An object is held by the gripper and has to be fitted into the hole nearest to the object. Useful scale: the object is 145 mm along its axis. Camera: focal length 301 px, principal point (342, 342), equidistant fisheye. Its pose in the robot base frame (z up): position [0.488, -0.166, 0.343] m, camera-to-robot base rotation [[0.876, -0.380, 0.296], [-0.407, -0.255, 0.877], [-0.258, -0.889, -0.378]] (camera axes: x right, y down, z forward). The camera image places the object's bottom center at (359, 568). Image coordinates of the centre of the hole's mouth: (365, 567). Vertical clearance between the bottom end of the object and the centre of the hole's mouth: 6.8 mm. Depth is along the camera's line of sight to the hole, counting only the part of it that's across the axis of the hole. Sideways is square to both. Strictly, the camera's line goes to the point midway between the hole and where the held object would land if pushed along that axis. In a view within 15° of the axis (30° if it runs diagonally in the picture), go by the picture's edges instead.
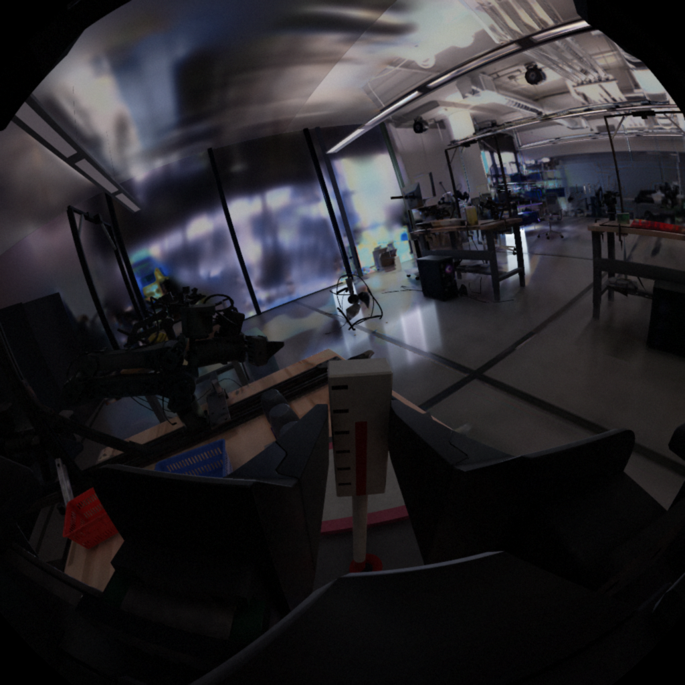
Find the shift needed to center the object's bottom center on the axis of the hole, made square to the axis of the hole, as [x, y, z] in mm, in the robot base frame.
[3.9, 1.9, 0.0]
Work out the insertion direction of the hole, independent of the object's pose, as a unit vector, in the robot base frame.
[0.00, 0.00, -1.00]
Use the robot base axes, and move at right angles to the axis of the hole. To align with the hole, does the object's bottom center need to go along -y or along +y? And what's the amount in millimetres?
+y, 1.9 mm
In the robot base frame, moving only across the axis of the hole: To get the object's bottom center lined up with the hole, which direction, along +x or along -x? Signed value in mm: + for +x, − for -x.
3.9
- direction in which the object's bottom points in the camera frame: [0.04, 0.92, 0.38]
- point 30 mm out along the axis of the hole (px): (355, 548)
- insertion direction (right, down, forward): [0.26, 0.89, 0.38]
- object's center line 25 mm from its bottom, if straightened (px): (349, 553)
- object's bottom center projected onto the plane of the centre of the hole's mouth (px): (361, 572)
